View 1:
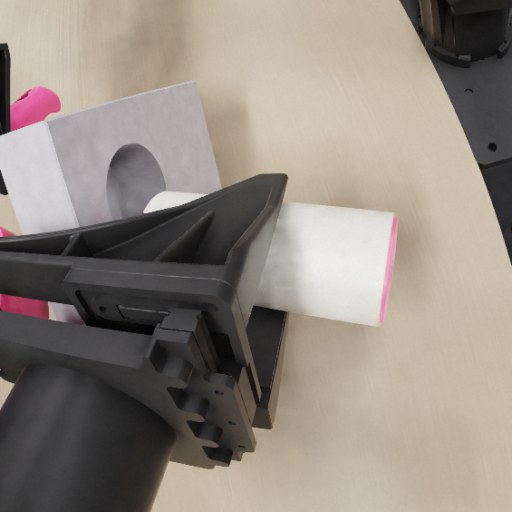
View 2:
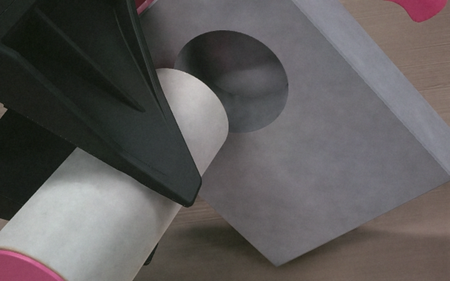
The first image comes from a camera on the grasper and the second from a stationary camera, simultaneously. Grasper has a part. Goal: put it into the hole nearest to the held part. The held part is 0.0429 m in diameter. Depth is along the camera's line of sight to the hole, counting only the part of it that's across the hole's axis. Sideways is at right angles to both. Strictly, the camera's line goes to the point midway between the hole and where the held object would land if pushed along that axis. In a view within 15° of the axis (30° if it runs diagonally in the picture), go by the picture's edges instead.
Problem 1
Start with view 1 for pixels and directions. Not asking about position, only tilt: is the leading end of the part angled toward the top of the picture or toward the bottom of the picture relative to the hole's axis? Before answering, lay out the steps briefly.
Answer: Leading end at [161, 238]
50 mm back along its center line: [265, 253]
If it were straight, that would be at [266, 230]
The difference has a component of 22.4 px toward the bottom of the picture
At about 2.47 px/mm, that's 22.4 / 2.47 = 9.1 mm
Its back end leans asin(9.1 / 50) = 10° that way, so its leading end points toward the top of the picture
=> up
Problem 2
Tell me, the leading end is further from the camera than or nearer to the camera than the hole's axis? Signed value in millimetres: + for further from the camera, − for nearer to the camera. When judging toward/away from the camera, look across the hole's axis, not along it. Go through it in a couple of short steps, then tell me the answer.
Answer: View 1: leading end at [161, 238], hole at [139, 194]
View 2: leading end at [181, 111], hole at [229, 84]
Let g be the gap along the axis, d the offset away from view 1's camera, and s the offset downward in view 1
s ≈ 20.9 mm
In view 1 it looks 7.0 mm out along the axis: 0.82 g + 0.57 d - 0.04 s = 7.0
In view 2 it looks -13.1 mm across the axis (right is positive): 0.74 d - 0.67 s = -13.1
Solving: g = 8.7 mm, d = 1.2 mm
=> +1.2
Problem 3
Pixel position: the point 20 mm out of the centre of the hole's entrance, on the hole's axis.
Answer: [176, 189]
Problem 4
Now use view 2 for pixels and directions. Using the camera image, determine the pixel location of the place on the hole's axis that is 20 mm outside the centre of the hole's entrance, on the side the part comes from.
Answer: [217, 110]
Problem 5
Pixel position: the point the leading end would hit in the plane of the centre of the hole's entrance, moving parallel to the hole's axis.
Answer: [187, 100]
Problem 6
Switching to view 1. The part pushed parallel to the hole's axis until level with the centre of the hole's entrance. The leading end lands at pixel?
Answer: [145, 239]
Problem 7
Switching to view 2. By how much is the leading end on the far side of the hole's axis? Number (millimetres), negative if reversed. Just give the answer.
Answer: +16.9
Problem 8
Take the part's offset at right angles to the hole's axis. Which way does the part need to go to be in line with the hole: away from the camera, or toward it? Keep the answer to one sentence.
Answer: It needs to go toward the camera.
